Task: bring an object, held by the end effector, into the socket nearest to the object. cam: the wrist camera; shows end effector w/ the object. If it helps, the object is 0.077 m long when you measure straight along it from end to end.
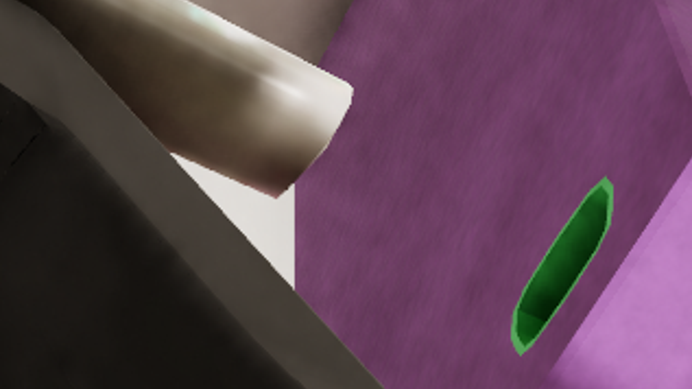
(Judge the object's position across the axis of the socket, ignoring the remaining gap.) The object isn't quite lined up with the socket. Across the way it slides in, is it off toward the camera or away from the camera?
toward
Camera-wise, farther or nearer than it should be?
Nearer
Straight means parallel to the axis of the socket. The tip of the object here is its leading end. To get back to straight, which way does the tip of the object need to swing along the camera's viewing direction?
Toward the camera
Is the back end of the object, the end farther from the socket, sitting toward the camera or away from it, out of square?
Toward the camera
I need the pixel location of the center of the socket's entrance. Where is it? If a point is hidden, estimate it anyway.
[561, 266]
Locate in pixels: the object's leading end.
[325, 147]
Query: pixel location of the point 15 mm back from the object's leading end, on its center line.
[76, 36]
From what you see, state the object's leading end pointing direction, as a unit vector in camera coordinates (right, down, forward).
[0.82, 0.38, 0.43]
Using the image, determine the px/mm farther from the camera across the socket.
6.4
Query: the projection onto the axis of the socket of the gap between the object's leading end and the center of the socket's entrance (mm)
15.3 mm
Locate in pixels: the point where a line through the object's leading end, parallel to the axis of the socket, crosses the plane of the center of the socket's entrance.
[572, 253]
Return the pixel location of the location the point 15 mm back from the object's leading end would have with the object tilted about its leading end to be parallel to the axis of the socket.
[65, 34]
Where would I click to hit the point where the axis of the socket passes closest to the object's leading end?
[316, 161]
